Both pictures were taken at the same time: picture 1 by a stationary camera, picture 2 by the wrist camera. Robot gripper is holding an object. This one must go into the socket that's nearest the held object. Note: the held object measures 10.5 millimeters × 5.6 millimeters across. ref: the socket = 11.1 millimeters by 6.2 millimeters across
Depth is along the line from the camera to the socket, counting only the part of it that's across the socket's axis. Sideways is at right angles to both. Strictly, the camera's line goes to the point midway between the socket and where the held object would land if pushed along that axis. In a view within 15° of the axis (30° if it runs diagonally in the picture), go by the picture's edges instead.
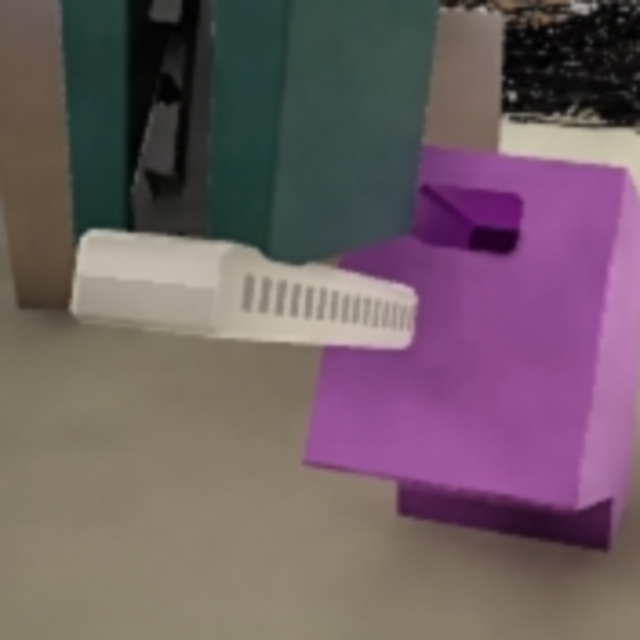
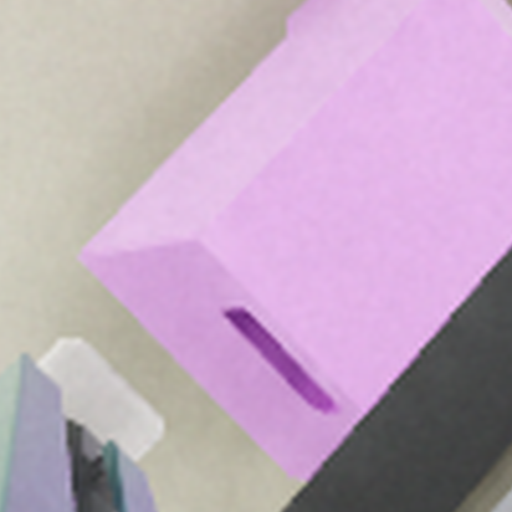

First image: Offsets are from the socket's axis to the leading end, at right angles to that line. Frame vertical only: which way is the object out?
Toward the bottom

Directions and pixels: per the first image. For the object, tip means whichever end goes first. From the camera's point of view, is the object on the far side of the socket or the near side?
The far side

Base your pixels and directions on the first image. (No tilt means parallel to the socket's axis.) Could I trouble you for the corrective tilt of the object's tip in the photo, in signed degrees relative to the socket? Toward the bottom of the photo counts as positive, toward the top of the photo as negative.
+4°

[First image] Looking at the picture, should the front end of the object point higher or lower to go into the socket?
lower
